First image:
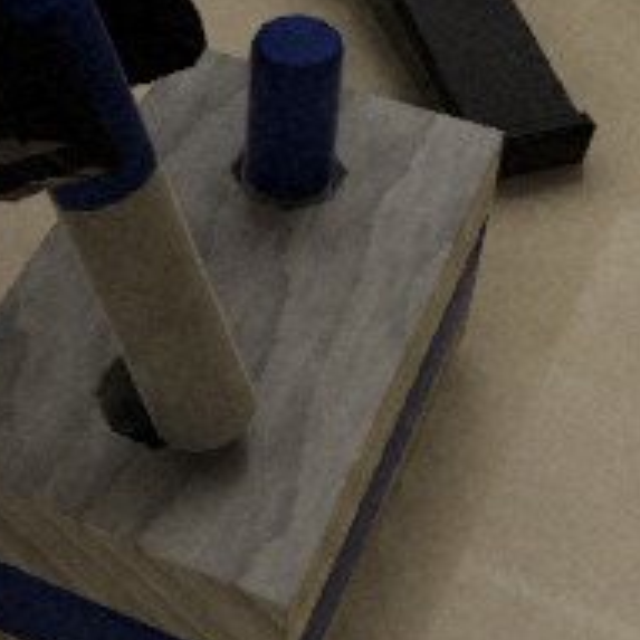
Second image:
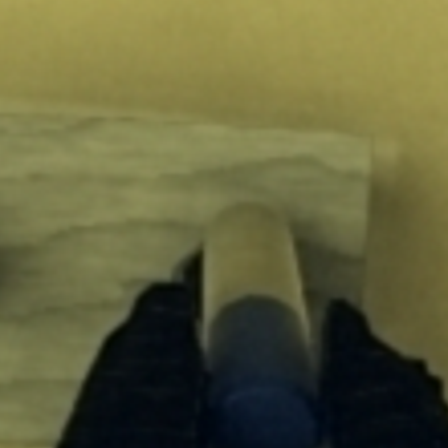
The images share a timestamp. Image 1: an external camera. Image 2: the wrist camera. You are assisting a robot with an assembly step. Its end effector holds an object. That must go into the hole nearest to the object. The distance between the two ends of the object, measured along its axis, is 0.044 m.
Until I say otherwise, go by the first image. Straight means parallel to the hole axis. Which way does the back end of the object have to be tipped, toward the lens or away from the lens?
Toward the lens

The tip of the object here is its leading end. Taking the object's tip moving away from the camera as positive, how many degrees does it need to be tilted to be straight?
6°

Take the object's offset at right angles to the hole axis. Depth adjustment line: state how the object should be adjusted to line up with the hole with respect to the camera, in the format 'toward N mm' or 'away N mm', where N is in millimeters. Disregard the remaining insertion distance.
away 4.2 mm

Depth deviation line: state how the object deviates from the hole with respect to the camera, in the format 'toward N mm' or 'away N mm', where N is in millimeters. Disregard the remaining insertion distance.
toward 4.2 mm

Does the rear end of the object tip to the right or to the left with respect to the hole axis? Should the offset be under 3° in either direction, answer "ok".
left

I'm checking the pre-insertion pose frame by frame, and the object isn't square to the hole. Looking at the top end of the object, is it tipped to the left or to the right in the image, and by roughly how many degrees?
To the left, about 19°

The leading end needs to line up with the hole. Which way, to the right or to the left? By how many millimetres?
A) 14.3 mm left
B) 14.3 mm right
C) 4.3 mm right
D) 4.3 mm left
D

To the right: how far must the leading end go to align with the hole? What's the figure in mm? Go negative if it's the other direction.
-4.3
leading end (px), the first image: [207, 414]
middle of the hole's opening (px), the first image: [157, 395]
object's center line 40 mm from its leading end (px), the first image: [42, 36]
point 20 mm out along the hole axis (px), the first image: [160, 236]
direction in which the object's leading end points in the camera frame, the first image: [0.36, 0.78, 0.51]
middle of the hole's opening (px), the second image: [222, 292]
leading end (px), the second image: [247, 240]
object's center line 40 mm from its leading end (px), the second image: [263, 410]
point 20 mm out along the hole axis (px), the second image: [222, 297]
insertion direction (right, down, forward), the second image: [0.04, -0.09, 0.99]
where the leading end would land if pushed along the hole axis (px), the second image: [247, 241]
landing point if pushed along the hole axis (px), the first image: [206, 435]

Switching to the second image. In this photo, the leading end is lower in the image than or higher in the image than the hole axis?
higher

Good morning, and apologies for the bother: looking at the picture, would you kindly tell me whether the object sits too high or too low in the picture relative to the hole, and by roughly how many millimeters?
Too high, by 5.4 mm
